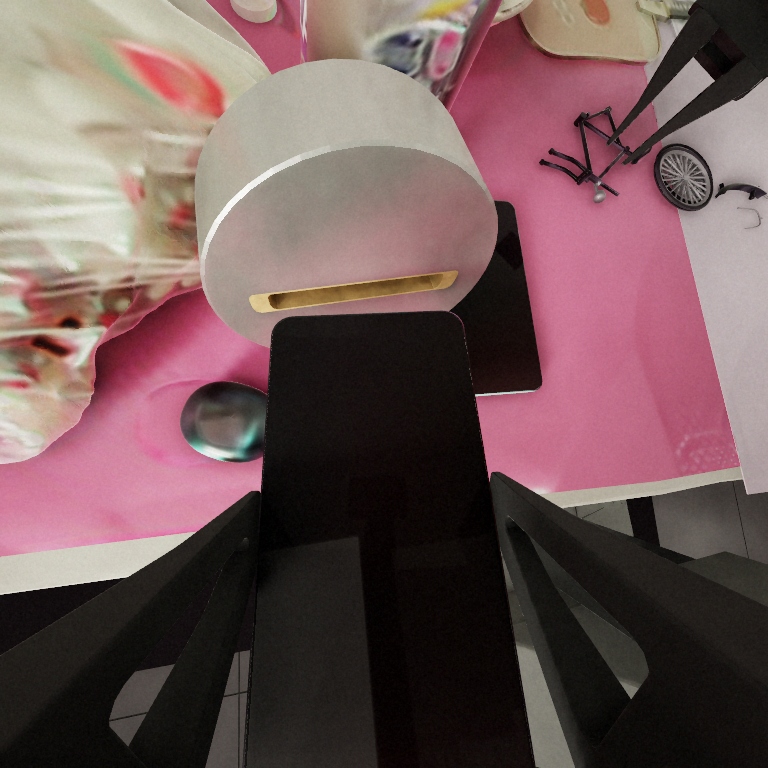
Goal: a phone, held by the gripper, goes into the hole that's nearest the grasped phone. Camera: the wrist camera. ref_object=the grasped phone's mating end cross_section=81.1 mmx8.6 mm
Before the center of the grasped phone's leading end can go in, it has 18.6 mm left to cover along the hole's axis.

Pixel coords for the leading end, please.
[368, 316]
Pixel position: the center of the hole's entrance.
[360, 291]
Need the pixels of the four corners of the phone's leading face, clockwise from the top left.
[281, 314], [453, 308], [449, 318], [287, 323]
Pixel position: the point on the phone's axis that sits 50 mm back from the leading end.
[374, 430]
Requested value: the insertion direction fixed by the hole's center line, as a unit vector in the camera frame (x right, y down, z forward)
[-0.25, -0.92, 0.31]
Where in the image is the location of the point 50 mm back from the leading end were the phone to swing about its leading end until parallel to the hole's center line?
[399, 426]
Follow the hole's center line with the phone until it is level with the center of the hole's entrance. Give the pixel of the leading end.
[359, 281]
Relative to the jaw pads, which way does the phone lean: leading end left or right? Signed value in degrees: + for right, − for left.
-1
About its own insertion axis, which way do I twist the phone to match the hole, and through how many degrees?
Clockwise, through 7 degrees.
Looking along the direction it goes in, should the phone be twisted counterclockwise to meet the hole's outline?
No.
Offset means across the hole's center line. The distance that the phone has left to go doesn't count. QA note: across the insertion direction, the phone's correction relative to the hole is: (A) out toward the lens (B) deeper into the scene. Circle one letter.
B
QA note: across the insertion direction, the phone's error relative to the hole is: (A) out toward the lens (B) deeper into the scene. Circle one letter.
A
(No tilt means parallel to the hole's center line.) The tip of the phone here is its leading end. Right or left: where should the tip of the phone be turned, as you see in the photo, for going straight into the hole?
left
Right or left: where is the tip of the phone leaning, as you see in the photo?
right
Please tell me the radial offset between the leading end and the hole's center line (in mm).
7 mm
